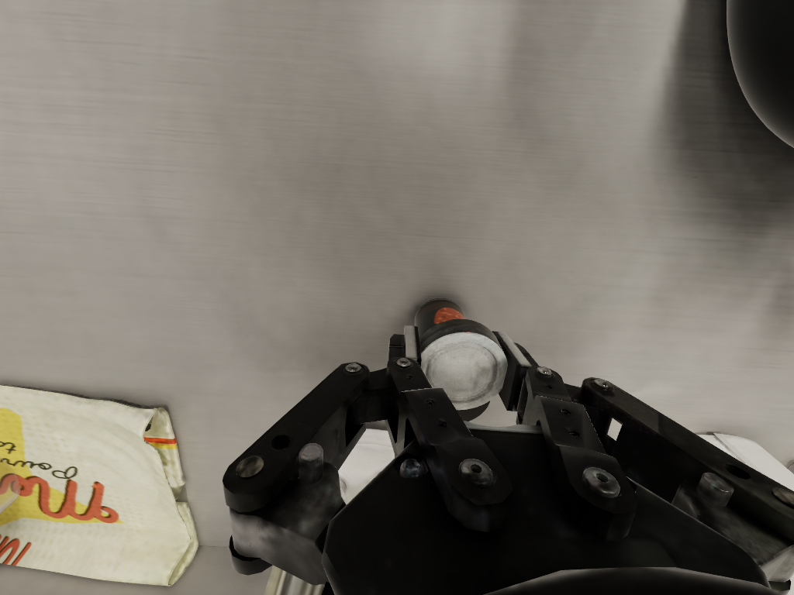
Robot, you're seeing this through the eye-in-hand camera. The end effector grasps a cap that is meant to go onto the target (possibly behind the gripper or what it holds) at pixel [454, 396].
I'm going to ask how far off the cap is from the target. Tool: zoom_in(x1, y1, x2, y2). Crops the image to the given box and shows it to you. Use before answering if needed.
zoom_in(340, 190, 640, 490)
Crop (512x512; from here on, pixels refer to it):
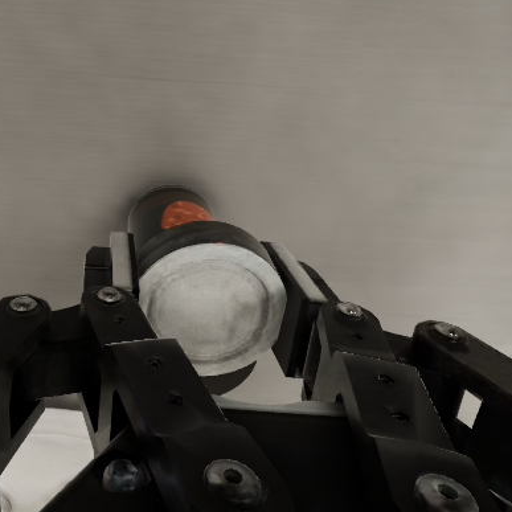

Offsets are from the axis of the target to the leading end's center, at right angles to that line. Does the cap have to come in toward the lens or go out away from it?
out

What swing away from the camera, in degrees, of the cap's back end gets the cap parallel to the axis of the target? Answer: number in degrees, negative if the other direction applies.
1
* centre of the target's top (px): [195, 353]
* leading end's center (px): [200, 285]
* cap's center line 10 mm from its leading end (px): [206, 307]
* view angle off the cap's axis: 35 deg
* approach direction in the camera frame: [0.03, -0.41, 0.91]
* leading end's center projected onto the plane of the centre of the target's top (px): [194, 260]
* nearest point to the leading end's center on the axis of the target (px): [201, 383]
